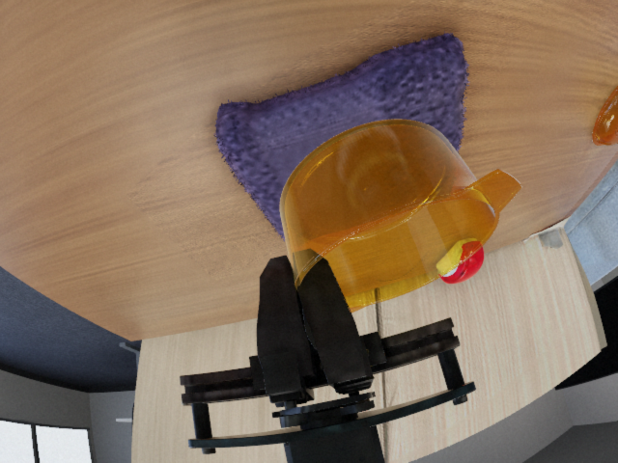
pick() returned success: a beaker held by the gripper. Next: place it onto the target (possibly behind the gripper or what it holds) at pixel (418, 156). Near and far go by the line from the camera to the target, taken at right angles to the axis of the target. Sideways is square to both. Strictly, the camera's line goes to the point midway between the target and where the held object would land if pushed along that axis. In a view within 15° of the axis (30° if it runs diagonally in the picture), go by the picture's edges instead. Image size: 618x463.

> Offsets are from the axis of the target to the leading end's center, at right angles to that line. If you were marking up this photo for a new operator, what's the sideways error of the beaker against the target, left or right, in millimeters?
Left, 27.0 mm
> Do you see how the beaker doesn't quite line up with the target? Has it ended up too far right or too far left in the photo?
It's ended up too far left.
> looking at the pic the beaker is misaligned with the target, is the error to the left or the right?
to the left
